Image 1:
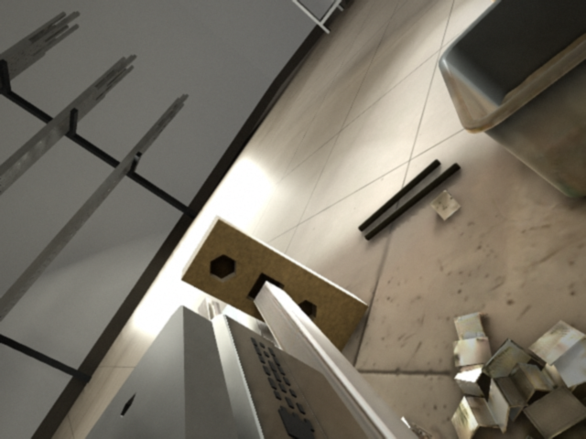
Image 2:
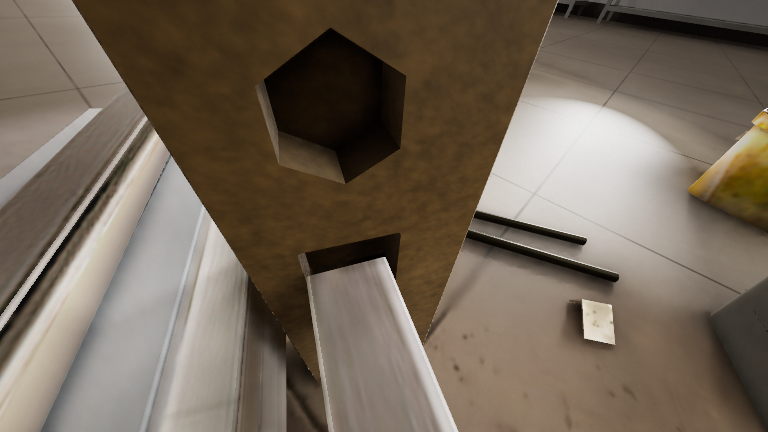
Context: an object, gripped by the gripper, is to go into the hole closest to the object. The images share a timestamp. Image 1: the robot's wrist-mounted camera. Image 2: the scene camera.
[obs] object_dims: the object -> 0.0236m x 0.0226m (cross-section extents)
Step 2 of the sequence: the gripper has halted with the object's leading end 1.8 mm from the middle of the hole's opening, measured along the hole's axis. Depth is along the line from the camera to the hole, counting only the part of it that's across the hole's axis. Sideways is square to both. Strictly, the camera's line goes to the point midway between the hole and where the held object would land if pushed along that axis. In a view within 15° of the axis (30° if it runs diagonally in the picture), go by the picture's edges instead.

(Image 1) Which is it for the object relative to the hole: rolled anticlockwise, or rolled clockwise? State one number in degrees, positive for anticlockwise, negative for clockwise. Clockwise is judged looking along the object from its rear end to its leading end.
-1.0
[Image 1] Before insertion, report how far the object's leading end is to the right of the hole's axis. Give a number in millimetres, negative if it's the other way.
+1
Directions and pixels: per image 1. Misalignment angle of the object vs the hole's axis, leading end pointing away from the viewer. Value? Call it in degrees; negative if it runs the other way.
+1.1
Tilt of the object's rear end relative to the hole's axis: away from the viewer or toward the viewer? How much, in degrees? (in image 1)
1.1° toward
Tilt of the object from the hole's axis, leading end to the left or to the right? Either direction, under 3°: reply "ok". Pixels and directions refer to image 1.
ok
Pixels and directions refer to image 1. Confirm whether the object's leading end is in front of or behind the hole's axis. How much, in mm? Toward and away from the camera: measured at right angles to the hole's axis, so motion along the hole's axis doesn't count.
6 mm behind
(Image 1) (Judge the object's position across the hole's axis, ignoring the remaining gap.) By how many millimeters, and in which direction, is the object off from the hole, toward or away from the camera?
6 mm away from the camera
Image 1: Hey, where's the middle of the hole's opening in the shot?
[265, 291]
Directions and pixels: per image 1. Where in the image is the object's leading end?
[269, 296]
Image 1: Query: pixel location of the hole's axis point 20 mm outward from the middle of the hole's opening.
[269, 298]
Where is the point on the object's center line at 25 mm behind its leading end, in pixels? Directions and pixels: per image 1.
[275, 304]
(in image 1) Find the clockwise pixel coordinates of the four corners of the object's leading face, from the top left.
[266, 280], [285, 291], [272, 312], [253, 301]
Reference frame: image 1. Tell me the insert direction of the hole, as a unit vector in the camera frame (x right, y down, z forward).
[-0.26, -0.12, 0.96]
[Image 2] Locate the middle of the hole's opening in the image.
[354, 270]
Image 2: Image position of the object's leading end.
[349, 286]
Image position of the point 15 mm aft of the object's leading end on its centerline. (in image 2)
[362, 332]
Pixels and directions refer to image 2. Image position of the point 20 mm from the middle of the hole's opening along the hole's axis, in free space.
[370, 334]
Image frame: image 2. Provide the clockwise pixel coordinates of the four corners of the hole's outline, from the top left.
[296, 254], [401, 232], [395, 282], [314, 303]
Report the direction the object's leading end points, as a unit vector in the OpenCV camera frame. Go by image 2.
[-0.32, -0.68, 0.66]
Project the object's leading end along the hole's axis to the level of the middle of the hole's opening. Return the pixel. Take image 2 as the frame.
[348, 281]
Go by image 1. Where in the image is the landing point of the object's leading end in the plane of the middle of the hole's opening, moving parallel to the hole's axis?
[269, 295]
